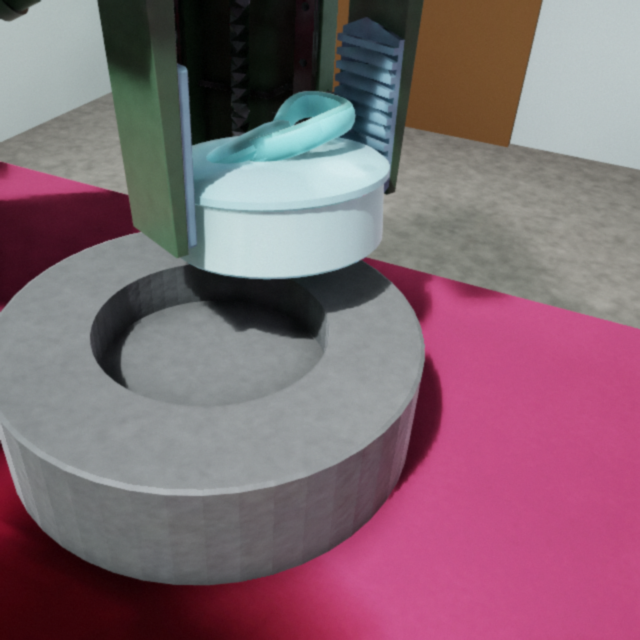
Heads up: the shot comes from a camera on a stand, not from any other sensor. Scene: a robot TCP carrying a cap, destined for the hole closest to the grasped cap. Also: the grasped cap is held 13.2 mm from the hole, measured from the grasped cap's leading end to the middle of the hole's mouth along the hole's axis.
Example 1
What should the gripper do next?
Tilt the cap's top 3 degrees right and 8 degrees to the near side, pivoting on its bottom. Move the cap 19.0 mm left and 27.3 mm to the near side. Then push it straight in.
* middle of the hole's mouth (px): [212, 324]
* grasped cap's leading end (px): [277, 236]
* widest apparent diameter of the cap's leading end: 211 px
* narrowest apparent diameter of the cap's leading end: 77 px
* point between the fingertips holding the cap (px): [273, 204]
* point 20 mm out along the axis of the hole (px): [210, 264]
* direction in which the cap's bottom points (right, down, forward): [0.01, 0.88, 0.47]
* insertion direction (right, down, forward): [-0.06, 0.80, 0.59]
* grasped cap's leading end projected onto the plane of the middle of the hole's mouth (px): [276, 272]
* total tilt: 9 degrees
